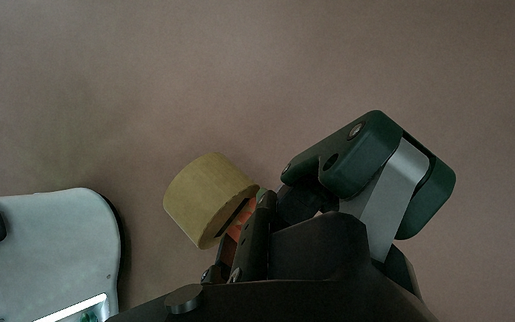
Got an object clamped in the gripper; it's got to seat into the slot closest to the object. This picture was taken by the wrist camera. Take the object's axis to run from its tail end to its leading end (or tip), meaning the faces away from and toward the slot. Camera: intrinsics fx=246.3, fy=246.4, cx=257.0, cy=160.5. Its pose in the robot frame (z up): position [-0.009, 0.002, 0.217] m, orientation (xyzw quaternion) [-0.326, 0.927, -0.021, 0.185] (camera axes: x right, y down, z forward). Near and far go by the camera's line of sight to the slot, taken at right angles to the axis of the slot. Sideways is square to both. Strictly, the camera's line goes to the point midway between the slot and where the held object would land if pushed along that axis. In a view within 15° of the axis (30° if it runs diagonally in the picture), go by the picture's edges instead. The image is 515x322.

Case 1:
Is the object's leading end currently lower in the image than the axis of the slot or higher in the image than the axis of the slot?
higher
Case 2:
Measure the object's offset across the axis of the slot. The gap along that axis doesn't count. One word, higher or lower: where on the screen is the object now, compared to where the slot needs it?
higher
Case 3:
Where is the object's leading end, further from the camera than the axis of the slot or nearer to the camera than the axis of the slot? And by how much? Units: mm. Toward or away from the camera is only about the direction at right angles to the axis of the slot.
Unclear from this view: somewhere between 6.0 mm nearer and 4.0 mm further. A closer look or another angle would help.
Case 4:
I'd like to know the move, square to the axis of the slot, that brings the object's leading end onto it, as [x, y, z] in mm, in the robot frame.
[0.0, 6.0, 2.1]
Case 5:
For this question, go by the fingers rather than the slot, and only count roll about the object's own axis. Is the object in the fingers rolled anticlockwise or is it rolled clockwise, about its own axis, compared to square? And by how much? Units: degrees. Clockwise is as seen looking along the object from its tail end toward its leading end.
clockwise, 1°
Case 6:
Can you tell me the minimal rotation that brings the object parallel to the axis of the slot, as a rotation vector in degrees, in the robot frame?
[0, 0, 0]
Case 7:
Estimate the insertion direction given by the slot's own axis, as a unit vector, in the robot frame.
[1.00, 0.00, 0.00]
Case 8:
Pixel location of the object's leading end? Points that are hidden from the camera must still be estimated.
[241, 213]
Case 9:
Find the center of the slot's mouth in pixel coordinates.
[232, 217]
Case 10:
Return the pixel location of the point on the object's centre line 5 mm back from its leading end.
[247, 218]
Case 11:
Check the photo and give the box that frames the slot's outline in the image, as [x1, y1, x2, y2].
[213, 197, 250, 238]
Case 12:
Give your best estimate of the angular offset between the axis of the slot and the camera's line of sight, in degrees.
73°
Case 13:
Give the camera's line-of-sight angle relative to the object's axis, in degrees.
74°
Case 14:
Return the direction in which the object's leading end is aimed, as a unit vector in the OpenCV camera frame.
[-0.72, -0.59, 0.36]
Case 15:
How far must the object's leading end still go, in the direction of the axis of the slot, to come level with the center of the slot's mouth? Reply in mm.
2.7 mm
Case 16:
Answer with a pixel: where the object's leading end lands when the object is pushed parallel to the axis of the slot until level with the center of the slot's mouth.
[238, 210]
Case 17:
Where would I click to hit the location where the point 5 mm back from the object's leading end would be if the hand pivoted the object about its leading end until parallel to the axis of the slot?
[247, 218]
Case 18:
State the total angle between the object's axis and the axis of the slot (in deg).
0°
